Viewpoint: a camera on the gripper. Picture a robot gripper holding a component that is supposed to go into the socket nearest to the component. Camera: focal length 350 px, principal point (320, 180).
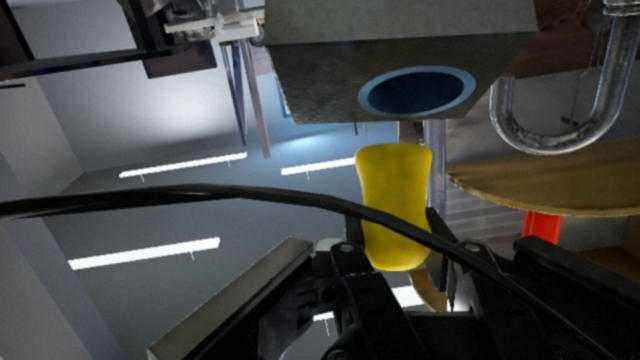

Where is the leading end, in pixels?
(391, 150)
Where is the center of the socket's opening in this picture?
(413, 95)
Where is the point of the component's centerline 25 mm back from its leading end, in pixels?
(393, 206)
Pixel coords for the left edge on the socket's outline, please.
(366, 100)
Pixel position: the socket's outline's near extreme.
(414, 72)
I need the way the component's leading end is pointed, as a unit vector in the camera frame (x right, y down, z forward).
[0.00, -0.99, 0.12]
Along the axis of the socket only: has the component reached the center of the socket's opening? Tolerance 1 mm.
No
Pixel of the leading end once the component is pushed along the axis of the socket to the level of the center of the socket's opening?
(390, 126)
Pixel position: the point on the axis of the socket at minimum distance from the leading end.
(416, 124)
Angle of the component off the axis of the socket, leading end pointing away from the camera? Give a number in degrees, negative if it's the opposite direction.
-5
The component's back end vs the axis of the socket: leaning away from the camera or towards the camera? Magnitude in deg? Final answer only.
5° away
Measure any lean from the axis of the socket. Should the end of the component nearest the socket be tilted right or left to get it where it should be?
left
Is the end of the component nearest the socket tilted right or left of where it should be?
right
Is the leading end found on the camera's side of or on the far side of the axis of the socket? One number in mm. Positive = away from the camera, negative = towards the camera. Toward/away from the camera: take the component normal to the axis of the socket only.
29
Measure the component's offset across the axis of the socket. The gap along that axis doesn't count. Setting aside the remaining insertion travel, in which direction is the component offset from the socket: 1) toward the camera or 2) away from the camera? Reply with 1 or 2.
2
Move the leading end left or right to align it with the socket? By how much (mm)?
10 mm right
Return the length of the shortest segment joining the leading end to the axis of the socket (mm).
31
